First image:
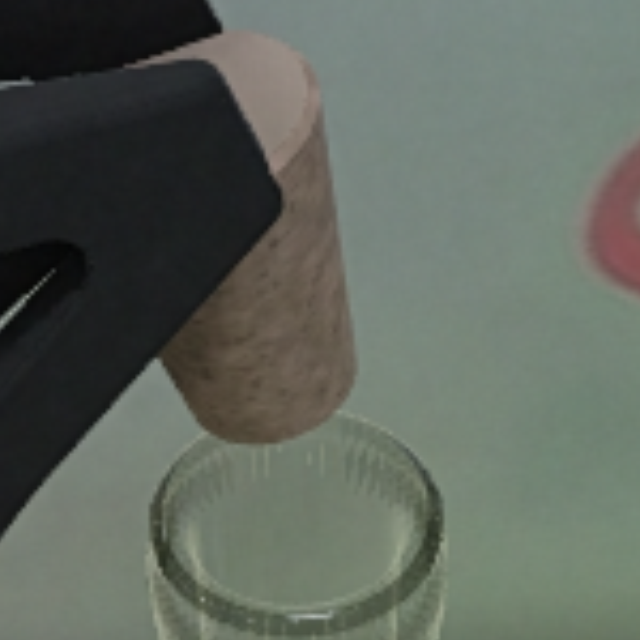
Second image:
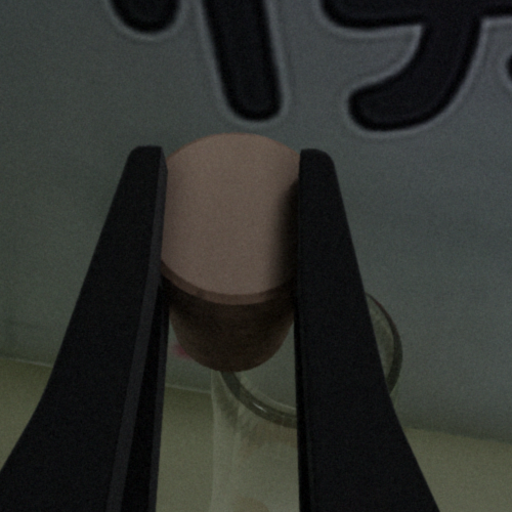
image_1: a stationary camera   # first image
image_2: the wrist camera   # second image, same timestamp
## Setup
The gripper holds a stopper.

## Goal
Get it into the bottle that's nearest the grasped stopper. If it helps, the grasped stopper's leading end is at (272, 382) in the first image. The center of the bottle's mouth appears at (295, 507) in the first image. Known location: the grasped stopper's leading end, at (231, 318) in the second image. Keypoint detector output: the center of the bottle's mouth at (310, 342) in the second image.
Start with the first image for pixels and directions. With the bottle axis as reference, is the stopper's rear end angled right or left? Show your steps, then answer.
Bottom at (272, 382)
10 mm back along its center line: (247, 312)
If it were straight, that would be at (269, 305)
The difference has a component of 21.4 px left
At about 10.96 px/mm, that's 21.4 / 10.96 = 2.0 mm
Its rear end leans asin(2.0 / 10) = 12° that way, so its bottom points right
Final answer: left
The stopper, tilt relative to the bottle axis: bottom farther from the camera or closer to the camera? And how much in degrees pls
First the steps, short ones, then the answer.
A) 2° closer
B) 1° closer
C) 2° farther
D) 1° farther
If it were straight, the stopper would be seen about 45° from end-on
It's seen about 43° from end-on
Its rear end leans 45 - 43 = 2° closer to the camera, so its bottom points farther from the camera
Final answer: C
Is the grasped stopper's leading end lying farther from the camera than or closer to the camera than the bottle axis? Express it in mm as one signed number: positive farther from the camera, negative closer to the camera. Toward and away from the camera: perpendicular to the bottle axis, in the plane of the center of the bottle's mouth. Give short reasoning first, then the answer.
The first image: bottom at (272, 382), bottle at (295, 507)
The second image: bottom at (231, 318), bottle at (310, 342)
Let g be the gap along the axis, d the offset away from the first image's camera, and s the offset to the right in the first image
s ≈ -1.7 mm
In the first image it looks 12.1 mm out along the axis: 0.64 g + 0.77 d + 0.01 s = 12.1
In the second image it looks -11.7 mm across the axis (right is positive): -1.0 d + 0.06 s = -11.7
Solving: g = 5.0 mm, d = 11.6 mm
Final answer: 11.6
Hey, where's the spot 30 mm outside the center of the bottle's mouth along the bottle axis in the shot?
(286, 264)
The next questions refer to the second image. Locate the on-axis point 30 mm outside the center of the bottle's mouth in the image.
(326, 214)
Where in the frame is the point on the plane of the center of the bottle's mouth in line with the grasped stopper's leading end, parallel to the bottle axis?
(230, 337)
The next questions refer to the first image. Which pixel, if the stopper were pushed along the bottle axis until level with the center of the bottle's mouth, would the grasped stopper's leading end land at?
(274, 417)
